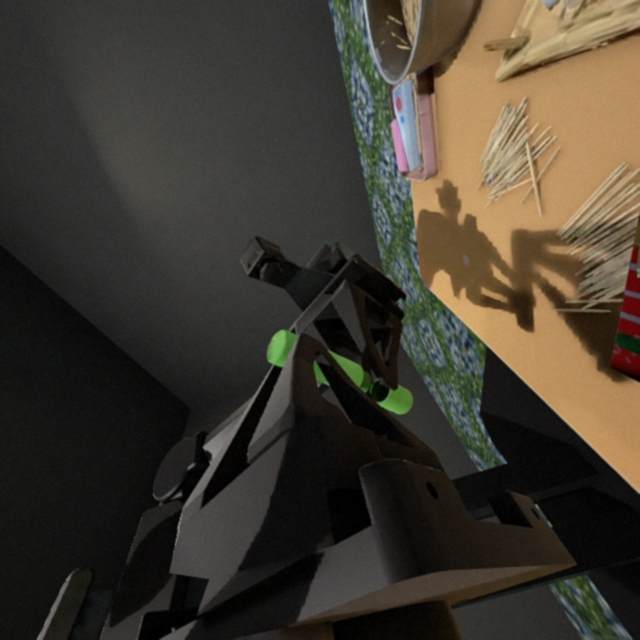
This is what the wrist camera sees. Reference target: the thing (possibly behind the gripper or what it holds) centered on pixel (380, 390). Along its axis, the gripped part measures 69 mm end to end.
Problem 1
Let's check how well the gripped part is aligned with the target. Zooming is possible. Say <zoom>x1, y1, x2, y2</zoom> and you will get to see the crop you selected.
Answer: <zoom>320, 340, 420, 440</zoom>
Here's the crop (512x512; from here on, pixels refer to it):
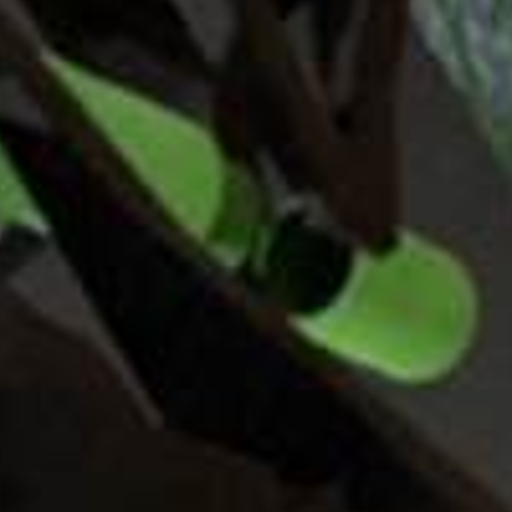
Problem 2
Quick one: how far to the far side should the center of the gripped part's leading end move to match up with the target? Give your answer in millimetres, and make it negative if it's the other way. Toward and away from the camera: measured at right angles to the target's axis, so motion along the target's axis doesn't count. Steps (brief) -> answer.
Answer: Leading end at (218, 218), target at (308, 259)
Gap along the axis ≈ 17.1 mm
Pushed straight in, it lands at (305, 261)
Its miss has a component of 1.2 px to the far side
Scale that way ≈ 5.57 px/mm
Offset = 1.2 / 5.57 = 0.2 mm
So: -0.2
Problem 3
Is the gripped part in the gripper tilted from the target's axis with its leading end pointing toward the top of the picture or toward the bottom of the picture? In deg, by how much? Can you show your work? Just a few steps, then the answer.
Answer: Leading end at (218, 218)
10 mm back along its center line: (166, 195)
If it were straight, that would be at (164, 191)
The difference has a component of 3.0 px toward the bottom of the picture
At about 8.04 px/mm, that's 3.0 / 8.04 = 0.4 mm
Its tail end leans asin(0.4 / 10) = 2° that way, so its leading end points toward the top of the picture
So: Up, 2 degrees
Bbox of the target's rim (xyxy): [262, 201, 356, 318]
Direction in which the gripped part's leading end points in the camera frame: [0.75, 0.41, 0.52]
